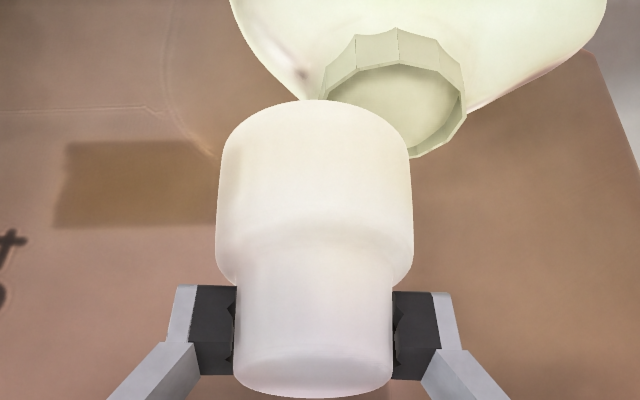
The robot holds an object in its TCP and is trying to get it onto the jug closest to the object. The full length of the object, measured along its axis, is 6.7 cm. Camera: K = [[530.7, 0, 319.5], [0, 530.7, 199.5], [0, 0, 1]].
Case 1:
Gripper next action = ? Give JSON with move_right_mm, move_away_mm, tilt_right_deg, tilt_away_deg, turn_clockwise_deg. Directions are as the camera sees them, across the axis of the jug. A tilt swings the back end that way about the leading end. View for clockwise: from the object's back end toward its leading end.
{"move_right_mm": 25.1, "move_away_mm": 5.3, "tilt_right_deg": 0, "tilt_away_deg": 1, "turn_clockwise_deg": 0}
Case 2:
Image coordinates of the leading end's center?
(315, 162)
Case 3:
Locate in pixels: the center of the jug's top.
(391, 117)
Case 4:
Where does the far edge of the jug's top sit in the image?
(388, 162)
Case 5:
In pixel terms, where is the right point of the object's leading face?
(407, 159)
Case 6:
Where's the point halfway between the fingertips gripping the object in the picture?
(313, 296)
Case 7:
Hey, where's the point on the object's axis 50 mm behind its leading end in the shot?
(313, 313)
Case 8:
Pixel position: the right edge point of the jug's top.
(467, 114)
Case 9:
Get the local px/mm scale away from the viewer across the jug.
2.0
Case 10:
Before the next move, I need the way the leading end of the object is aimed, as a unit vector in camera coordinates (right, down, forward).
[0.01, -0.83, 0.56]
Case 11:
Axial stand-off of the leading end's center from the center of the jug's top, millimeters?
22 mm
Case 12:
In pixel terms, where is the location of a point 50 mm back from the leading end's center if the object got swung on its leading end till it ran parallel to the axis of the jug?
(312, 315)
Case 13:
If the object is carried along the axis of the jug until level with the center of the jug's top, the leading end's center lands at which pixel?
(316, 110)
